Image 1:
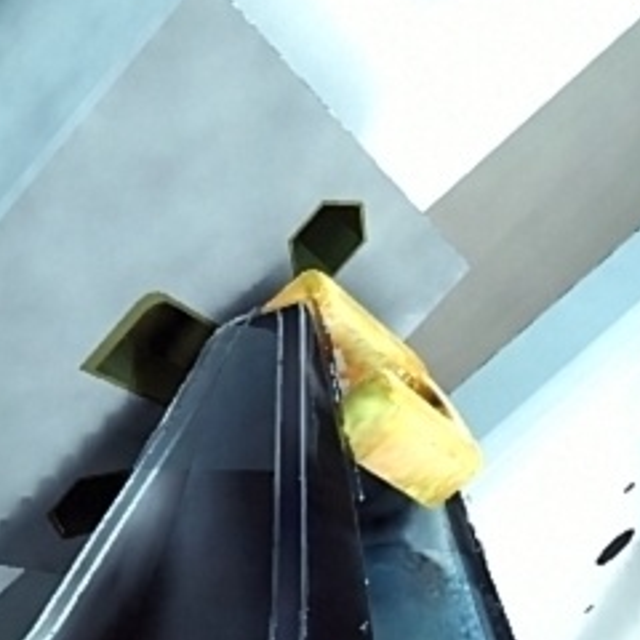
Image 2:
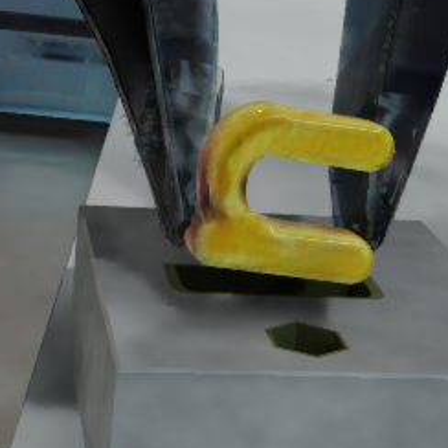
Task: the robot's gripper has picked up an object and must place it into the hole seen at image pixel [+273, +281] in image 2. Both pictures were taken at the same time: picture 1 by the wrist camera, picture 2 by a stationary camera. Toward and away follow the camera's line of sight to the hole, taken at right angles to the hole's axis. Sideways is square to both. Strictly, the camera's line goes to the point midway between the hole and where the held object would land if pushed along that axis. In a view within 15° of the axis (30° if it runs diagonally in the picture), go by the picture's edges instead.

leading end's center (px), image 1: [341, 327]
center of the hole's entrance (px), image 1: [208, 375]
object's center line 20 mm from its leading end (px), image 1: [429, 460]
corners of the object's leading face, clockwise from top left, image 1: [255, 301], [307, 255], [413, 349], [369, 387]
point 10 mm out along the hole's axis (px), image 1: [252, 432]
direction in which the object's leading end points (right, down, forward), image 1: [-0.41, -0.64, 0.65]
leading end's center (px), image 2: [275, 272]
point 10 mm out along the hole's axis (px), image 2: [282, 214]
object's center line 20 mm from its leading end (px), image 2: [303, 119]
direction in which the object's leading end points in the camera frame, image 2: [-0.17, 0.96, 0.22]
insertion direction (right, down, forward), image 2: [-0.10, 0.93, 0.36]
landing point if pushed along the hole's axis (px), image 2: [269, 319]
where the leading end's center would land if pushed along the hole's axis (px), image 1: [309, 294]
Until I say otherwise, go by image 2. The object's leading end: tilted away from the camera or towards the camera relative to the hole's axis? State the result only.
towards
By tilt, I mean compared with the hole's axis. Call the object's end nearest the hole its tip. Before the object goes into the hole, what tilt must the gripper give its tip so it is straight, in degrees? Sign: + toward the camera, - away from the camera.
-9°
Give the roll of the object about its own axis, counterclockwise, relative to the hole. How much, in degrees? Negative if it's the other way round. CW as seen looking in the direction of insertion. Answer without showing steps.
-1
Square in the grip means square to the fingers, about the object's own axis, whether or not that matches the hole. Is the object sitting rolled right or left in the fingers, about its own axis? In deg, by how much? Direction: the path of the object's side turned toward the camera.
0°
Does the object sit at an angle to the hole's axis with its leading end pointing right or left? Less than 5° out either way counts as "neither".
neither
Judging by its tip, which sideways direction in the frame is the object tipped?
Left
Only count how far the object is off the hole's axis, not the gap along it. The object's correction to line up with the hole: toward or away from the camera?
Away
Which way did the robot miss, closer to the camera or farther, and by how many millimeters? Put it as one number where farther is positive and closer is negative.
-14.7 mm
